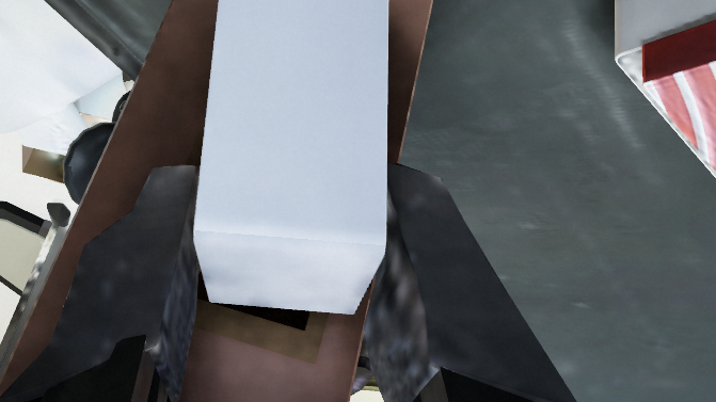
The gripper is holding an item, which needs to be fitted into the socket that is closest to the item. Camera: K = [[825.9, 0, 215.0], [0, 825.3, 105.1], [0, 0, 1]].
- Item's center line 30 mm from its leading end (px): (295, 114)
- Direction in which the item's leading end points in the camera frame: [0.05, 0.43, 0.90]
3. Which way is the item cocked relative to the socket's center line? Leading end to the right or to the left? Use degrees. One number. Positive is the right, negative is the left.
2
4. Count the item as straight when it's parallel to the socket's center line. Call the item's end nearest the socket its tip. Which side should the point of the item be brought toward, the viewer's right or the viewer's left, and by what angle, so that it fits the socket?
The viewer's left, 2°
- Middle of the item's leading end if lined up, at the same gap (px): (268, 179)
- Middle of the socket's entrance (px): (265, 199)
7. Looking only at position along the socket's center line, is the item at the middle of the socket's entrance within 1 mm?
No
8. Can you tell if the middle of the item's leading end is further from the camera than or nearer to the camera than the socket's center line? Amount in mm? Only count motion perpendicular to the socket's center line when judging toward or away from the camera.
Nearer, 1.5 mm
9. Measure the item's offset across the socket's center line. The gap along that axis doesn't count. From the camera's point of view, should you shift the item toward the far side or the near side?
The far side
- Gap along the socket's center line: 6.8 mm
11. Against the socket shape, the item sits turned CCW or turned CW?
CCW
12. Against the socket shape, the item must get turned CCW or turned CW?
CW
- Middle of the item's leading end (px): (288, 190)
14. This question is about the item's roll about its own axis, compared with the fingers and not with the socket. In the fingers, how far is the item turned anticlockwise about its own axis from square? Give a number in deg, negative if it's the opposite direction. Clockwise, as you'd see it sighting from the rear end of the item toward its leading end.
-3
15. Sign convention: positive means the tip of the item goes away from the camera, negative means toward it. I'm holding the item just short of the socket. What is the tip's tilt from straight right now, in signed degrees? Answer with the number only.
10
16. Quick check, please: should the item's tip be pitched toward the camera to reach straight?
Yes
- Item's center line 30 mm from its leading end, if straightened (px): (309, 81)
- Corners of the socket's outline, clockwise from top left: (230, 89), (359, 122), (307, 331), (157, 286)
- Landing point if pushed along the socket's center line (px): (284, 210)
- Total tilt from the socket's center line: 10 degrees
